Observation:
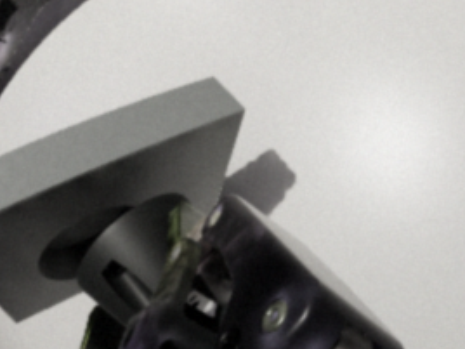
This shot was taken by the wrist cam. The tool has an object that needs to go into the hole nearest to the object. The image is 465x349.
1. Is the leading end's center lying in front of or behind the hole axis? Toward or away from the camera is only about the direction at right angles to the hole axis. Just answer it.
in front

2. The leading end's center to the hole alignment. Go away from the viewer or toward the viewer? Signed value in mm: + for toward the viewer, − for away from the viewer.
-25.4

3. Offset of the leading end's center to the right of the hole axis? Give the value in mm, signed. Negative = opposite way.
17.6

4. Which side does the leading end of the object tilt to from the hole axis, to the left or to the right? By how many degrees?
8° left

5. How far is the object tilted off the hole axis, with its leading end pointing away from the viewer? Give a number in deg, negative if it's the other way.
1

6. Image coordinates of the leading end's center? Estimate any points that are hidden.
[136, 246]

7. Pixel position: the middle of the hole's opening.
[94, 246]

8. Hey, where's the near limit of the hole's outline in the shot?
[77, 220]

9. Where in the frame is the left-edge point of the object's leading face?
[80, 288]

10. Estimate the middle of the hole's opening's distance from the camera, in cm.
21.2 cm

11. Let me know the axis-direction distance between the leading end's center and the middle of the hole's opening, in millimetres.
22.5

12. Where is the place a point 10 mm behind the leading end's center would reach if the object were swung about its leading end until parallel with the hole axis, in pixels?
[147, 264]

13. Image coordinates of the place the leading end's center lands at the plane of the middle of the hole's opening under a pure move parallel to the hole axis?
[113, 208]

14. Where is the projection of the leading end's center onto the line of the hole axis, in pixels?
[113, 281]
